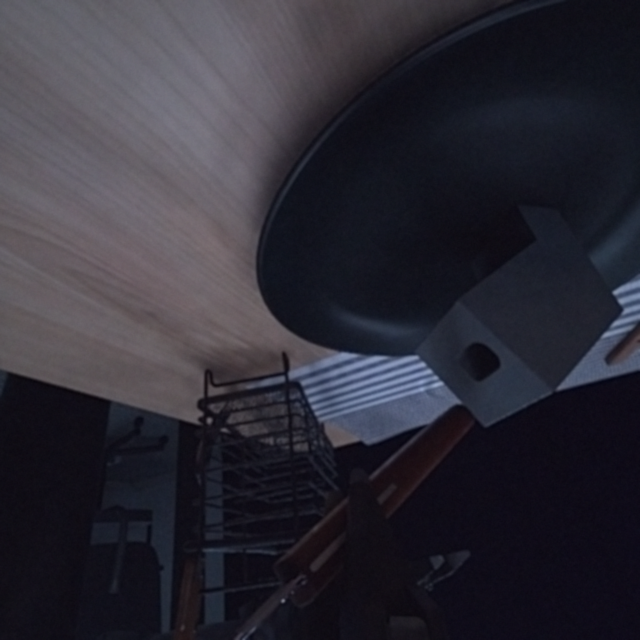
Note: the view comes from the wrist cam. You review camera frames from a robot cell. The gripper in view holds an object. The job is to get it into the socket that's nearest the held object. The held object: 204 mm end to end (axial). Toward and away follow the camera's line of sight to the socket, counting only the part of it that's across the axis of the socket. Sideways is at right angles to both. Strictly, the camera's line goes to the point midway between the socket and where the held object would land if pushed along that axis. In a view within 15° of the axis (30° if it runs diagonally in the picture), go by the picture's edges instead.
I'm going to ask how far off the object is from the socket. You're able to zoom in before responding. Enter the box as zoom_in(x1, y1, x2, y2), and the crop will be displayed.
zoom_in(300, 300, 560, 560)
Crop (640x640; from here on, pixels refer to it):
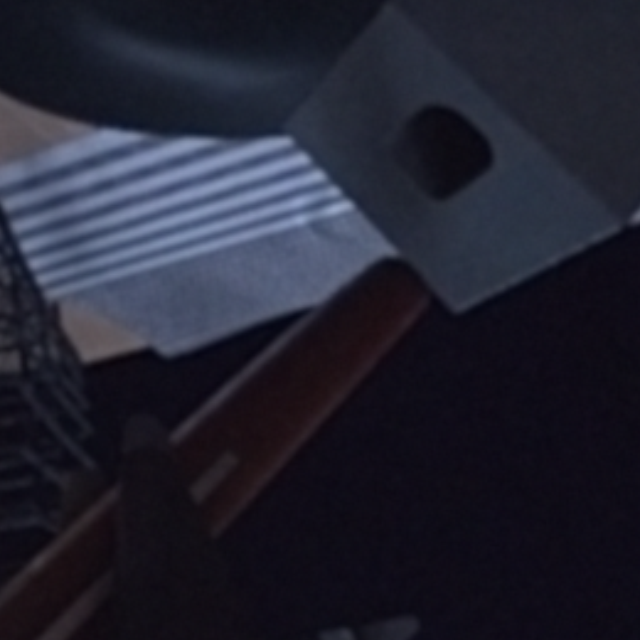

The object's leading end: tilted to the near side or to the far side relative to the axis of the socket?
far side

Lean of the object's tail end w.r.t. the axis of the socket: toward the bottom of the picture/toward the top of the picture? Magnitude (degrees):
up, 1°

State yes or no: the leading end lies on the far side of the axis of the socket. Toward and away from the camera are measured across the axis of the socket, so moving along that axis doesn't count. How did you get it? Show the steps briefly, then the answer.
Leading end at x=386, y=291, socket at x=438, y=150
Gap along the axis ≈ 9.5 mm
Pushed straight in, it lands at x=418, y=259
Its miss has a component of 93.4 px to the far side
Scale that way ≈ 3.71 px/mm
Offset = 93.4 / 3.71 = 25.2 mm
Answer: yes

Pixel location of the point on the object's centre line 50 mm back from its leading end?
x=236, y=439

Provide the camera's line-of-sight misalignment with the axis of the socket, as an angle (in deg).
49°

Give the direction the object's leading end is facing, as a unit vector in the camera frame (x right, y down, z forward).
[0.66, -0.21, 0.72]

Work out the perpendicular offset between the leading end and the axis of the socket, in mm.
27.1 mm
